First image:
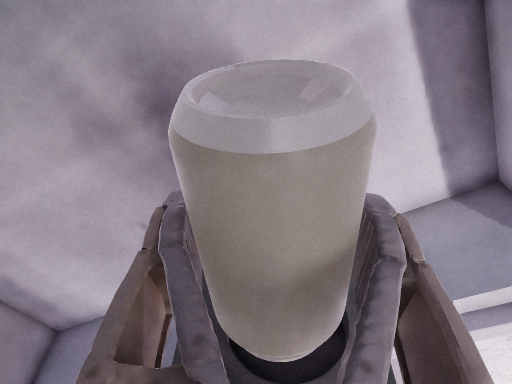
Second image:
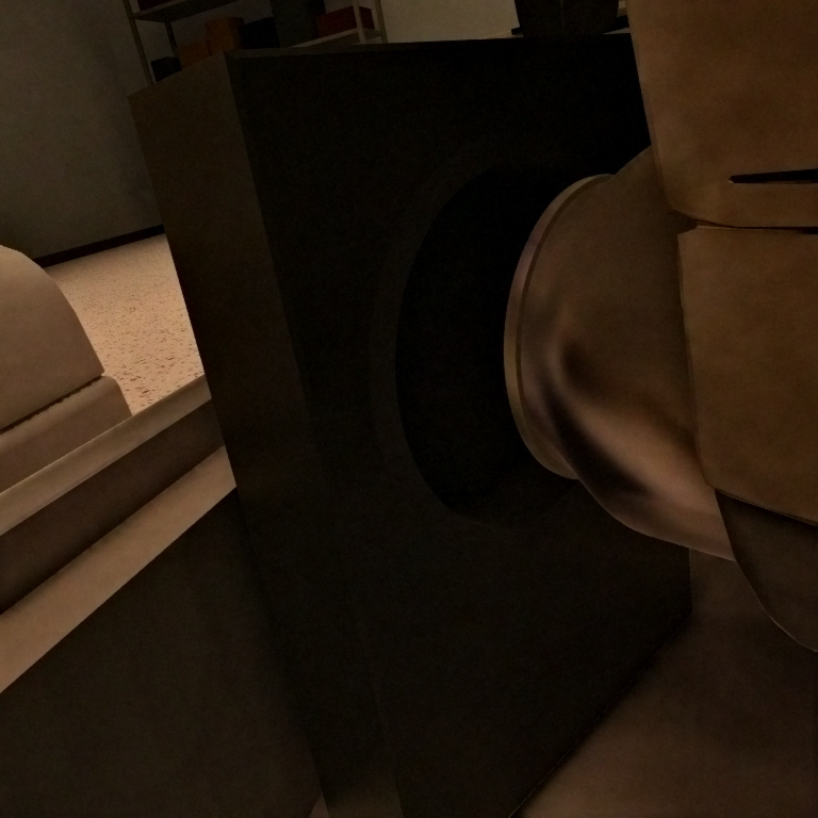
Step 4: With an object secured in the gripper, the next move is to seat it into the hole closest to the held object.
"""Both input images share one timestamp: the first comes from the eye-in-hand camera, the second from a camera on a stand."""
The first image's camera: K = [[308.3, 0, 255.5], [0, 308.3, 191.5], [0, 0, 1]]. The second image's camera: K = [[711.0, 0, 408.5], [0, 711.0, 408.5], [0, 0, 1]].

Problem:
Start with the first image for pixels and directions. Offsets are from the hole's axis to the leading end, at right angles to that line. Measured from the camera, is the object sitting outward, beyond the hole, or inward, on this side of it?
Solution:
Inward
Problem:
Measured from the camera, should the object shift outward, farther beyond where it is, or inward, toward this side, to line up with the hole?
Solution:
Outward
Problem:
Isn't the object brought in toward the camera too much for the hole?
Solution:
Yes
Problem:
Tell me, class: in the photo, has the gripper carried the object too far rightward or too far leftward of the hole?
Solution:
It has carried it too far leftward.
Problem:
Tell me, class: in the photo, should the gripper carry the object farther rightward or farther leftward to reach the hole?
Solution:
It should carry it farther rightward.
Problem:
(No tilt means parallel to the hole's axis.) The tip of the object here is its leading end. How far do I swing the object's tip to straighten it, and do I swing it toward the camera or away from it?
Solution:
2°, away from the camera
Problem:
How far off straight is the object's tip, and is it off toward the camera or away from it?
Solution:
2°, toward the camera
